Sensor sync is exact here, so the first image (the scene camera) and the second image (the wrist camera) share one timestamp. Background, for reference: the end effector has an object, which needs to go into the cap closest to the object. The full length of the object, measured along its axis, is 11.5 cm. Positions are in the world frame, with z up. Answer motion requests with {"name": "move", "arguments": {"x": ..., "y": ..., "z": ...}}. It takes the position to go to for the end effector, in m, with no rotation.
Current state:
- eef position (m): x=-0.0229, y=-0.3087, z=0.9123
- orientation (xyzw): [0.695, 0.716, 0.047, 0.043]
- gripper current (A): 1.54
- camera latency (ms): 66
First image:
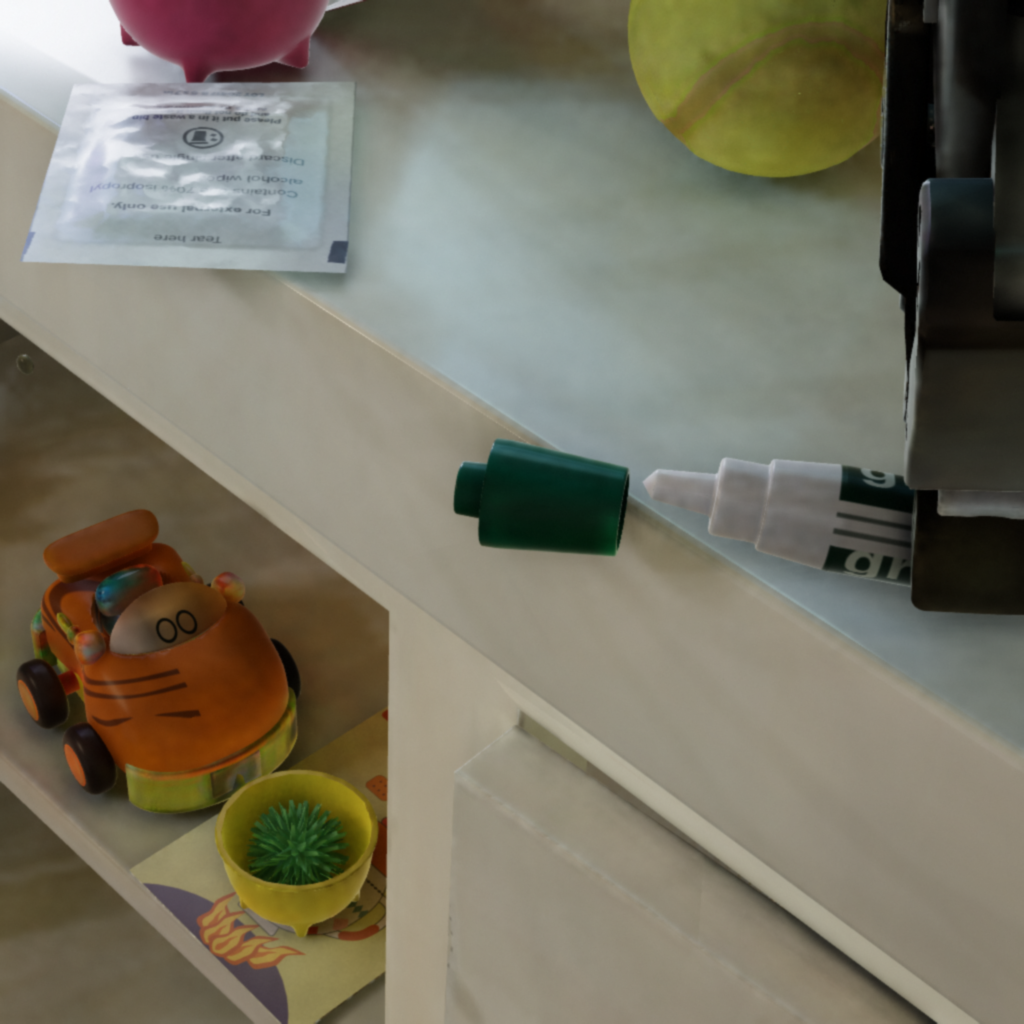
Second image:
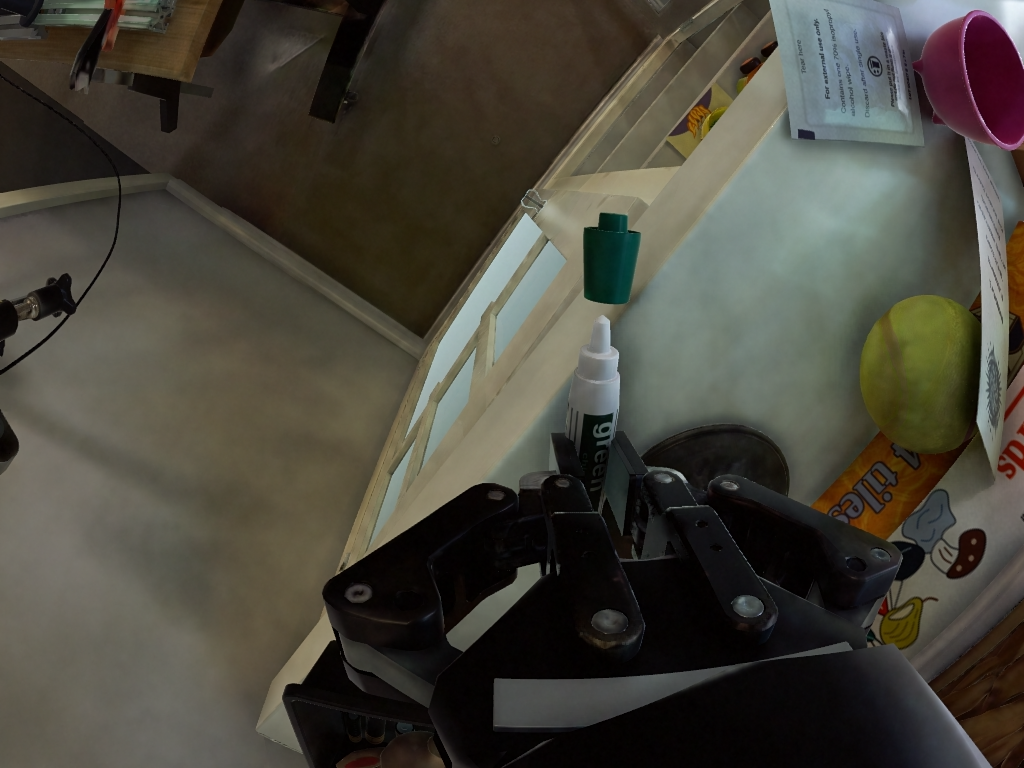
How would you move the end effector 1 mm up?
{"name": "move", "arguments": {"x": -0.0229, "y": -0.3087, "z": 0.9133}}
